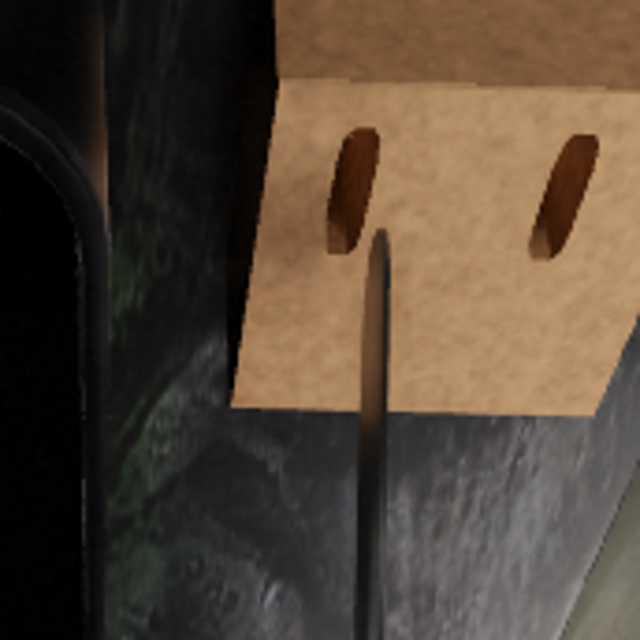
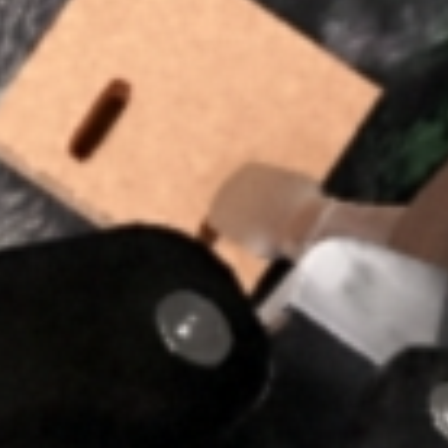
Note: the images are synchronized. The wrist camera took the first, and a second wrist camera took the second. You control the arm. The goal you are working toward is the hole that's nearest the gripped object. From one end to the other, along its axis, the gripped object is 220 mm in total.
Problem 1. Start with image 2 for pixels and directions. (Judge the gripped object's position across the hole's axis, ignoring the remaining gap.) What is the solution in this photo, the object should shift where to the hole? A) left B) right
B
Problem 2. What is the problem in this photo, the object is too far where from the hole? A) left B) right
A
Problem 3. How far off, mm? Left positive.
3 mm
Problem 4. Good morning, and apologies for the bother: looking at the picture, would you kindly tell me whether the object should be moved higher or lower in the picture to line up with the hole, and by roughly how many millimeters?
Lower, by 3 mm
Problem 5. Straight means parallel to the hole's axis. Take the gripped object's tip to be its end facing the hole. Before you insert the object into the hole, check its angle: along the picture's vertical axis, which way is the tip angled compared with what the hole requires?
Up
